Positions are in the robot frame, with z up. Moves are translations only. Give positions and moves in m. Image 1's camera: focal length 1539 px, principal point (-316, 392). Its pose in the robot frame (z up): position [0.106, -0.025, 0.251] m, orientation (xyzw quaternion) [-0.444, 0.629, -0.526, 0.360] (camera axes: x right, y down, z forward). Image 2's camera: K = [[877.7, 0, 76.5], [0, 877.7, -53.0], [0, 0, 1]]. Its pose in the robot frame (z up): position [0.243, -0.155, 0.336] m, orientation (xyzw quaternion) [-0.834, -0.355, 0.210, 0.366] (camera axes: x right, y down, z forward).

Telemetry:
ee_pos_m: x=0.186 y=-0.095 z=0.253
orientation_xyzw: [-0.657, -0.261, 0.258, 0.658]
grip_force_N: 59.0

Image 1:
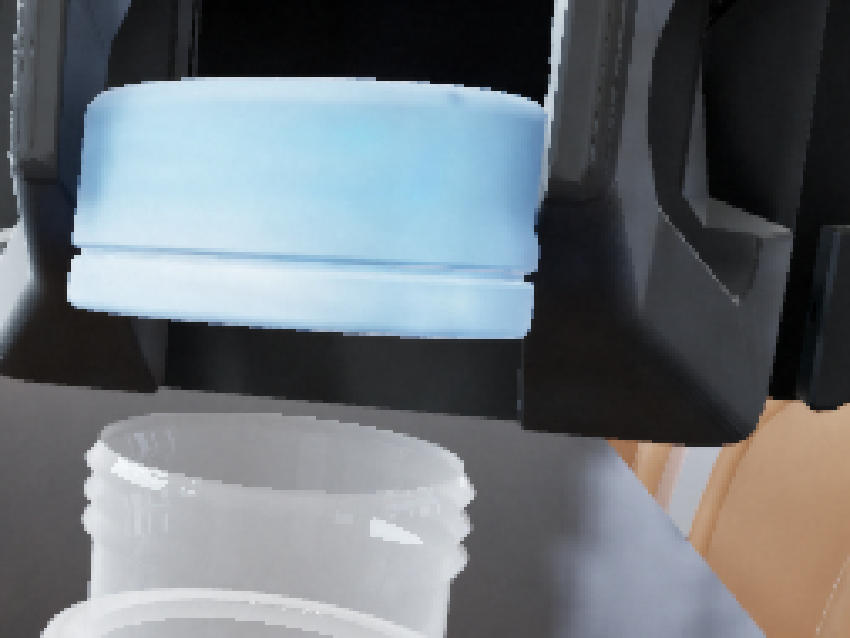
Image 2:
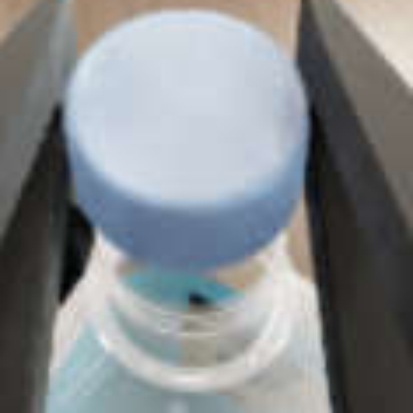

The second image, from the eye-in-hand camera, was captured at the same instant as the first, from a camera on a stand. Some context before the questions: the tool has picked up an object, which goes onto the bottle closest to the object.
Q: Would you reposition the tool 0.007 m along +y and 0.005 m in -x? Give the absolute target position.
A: x=0.181 y=-0.088 z=0.253
